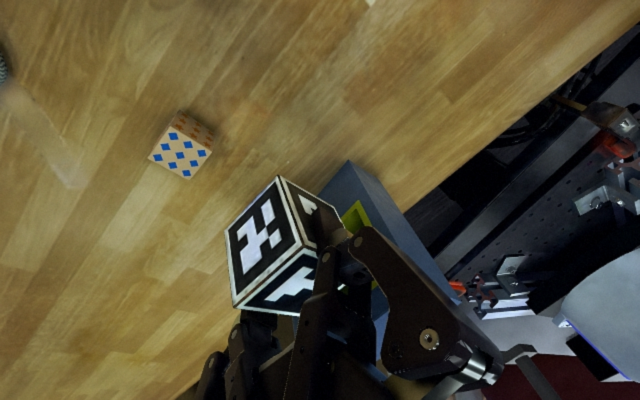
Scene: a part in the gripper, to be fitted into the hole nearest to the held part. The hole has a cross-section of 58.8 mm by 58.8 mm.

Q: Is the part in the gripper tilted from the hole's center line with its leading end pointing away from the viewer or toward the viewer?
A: away
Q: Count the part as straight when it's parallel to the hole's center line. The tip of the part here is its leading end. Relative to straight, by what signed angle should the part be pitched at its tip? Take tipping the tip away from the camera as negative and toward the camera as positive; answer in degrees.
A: +12°
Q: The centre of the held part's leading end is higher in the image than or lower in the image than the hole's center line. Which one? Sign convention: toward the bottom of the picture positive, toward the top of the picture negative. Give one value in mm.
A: +4.3
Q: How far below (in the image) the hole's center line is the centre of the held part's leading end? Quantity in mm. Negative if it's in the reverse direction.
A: +4.3
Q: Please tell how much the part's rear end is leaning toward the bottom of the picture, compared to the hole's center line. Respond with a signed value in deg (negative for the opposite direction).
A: 0
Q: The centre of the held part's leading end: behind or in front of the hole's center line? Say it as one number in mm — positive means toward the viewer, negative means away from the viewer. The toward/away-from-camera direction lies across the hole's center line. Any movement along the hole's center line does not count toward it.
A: -3.6
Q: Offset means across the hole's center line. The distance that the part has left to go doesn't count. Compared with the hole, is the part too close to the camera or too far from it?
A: Too far
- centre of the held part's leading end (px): (320, 259)
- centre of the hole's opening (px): (341, 260)
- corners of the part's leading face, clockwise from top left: (284, 251), (334, 206), (367, 269), (304, 318)
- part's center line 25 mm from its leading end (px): (295, 250)
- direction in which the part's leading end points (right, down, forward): [0.64, 0.37, 0.67]
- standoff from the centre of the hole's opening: 16.0 mm
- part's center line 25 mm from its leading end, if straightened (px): (291, 248)
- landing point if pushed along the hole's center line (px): (336, 265)
